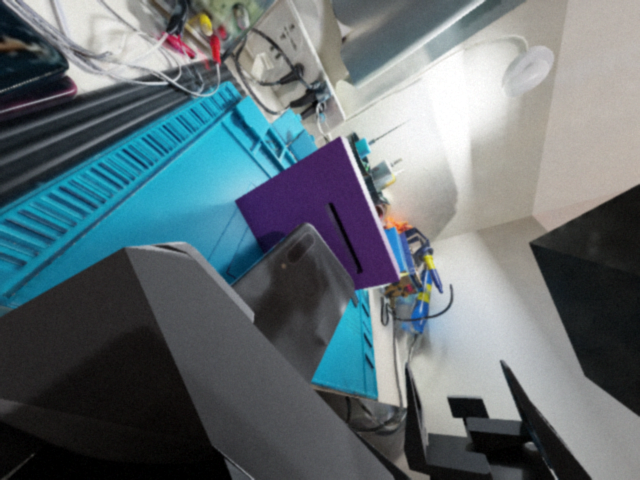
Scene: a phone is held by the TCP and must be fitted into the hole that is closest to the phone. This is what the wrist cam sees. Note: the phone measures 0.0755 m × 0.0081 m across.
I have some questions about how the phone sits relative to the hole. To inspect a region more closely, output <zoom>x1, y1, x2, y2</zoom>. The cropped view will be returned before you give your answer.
<zoom>220, 170, 440, 390</zoom>
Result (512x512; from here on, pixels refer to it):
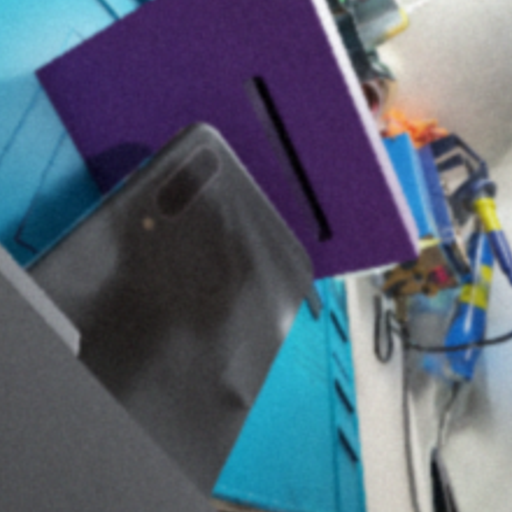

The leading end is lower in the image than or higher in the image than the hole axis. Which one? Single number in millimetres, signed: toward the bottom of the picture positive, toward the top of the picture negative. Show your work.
Leading end at [258, 196], hole at [289, 162]
Gap along the axis ≈ 23.6 mm
Pushed straight in, it lands at [274, 172]
Its miss has a component of 12.0 px toward the bottom of the picture
Scale that way ≈ 2.22 px/mm
Offset = 12.0 / 2.22 = 5.4 mm
Final answer: 5.4

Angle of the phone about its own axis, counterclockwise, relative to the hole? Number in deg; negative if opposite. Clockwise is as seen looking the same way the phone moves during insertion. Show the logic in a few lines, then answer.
Across its leading end, its midline runs from [206, 125] to [307, 261]
Matched to the hole, that would run from [215, 120] to [297, 262]
So it's rolled about 8° counterclockwise
Final answer: 8

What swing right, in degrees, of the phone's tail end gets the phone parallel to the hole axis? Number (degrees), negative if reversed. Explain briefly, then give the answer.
Leading end at [258, 196]
50 mm back along its center line: [186, 294]
If it were straight, that would be at [208, 271]
The difference has a component of 26.2 px left
At about 3.28 px/mm, that's 26.2 / 3.28 = 8.0 mm
Its tail end leans asin(8.0 / 50) = 9° that way, so its leading end points right
Final answer: 9

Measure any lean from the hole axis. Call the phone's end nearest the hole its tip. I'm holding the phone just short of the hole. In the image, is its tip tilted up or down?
Up

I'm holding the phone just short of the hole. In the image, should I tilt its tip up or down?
Down

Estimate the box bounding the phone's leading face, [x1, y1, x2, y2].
[201, 124, 311, 261]

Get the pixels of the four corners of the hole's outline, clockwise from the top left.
[241, 81], [260, 72], [334, 238], [315, 243]

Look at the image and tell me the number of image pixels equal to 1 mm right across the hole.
2.4

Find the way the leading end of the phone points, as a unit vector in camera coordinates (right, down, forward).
[0.47, -0.54, 0.70]

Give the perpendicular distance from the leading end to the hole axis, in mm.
8.1
